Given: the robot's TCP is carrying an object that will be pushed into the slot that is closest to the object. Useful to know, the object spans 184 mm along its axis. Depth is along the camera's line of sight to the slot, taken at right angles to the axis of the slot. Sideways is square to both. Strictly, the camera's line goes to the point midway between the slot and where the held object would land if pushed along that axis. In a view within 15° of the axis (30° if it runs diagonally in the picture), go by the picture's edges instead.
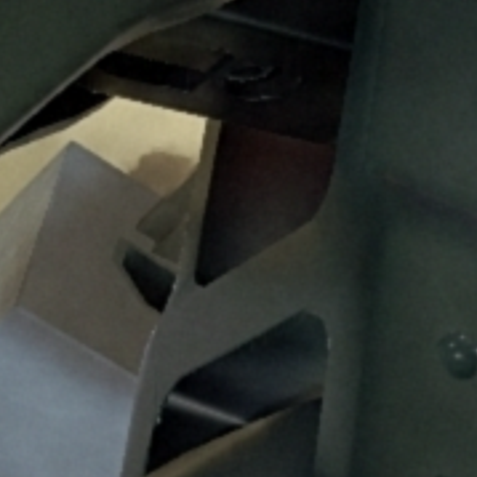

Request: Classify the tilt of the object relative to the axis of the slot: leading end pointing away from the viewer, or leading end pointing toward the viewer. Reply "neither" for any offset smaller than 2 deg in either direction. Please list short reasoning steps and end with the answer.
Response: If it were straight, the object would be seen about 48° from end-on
It's seen about 39° from end-on
Its tail end leans 48 - 39 = 9° toward the viewer, so its leading end points away from the viewer
=> Away
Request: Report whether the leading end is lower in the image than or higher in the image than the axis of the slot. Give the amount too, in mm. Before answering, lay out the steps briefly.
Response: Leading end at (163, 249), slot at (169, 294)
Gap along the axis ≈ 2.3 mm
Pushed straight in, it lands at (153, 258)
Its miss has a component of 37.7 px toward the top of the picture
Scale that way ≈ 7.96 px/mm
Offset = 37.7 / 7.96 = 4.7 mm
=> 4.7 mm higher
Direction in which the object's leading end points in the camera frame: [-0.47, 0.43, 0.77]
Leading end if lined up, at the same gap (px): (179, 285)
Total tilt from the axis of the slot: 9 deg
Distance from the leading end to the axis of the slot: 5.2 mm
